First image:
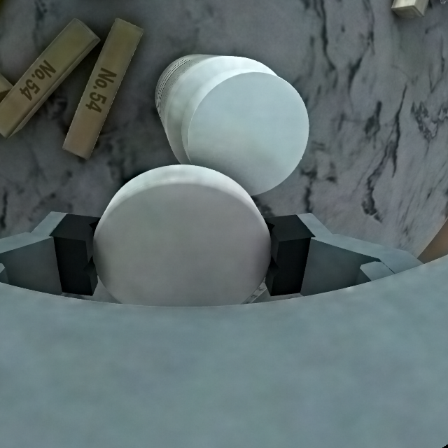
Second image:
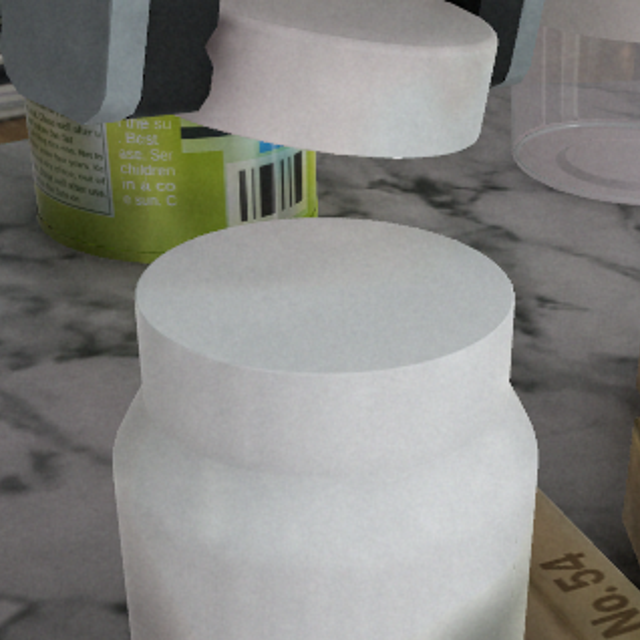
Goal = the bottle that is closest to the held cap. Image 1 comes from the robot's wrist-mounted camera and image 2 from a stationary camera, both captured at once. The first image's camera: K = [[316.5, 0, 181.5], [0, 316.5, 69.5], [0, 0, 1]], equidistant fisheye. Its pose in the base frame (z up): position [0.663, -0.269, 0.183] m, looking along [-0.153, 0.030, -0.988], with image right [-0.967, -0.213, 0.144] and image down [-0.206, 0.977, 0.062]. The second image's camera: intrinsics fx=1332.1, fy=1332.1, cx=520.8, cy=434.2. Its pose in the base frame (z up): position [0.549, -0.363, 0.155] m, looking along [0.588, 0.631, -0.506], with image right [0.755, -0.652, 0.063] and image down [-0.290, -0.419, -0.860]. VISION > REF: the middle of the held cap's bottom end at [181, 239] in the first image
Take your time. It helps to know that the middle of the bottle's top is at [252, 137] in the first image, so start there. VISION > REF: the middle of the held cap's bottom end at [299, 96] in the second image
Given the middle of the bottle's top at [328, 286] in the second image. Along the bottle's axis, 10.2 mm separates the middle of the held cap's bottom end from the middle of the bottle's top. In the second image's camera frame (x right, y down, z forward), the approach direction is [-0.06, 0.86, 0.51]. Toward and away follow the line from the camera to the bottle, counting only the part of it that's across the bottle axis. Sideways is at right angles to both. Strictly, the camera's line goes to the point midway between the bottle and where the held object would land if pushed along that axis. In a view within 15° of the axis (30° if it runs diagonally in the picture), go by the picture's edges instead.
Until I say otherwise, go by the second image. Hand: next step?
Tilt the held cap's rear end 9 degrees to the left and 2 degrees nearer to the camera, pivoting on its leading end. Shift the held cap 3 mm to the right and 36 mm nearer to the camera. Then push it straight on.
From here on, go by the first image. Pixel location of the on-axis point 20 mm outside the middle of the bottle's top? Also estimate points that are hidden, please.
[280, 157]
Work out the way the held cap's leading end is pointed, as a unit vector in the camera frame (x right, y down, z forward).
[0.00, 0.02, 1.00]
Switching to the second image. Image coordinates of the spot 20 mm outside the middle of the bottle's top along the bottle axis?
[326, 105]
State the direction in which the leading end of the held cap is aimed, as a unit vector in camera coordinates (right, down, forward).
[-0.21, 0.87, 0.44]
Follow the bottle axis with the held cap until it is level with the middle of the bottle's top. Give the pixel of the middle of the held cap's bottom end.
[301, 173]
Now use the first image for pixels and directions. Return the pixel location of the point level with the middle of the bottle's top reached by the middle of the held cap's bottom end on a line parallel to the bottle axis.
[177, 222]
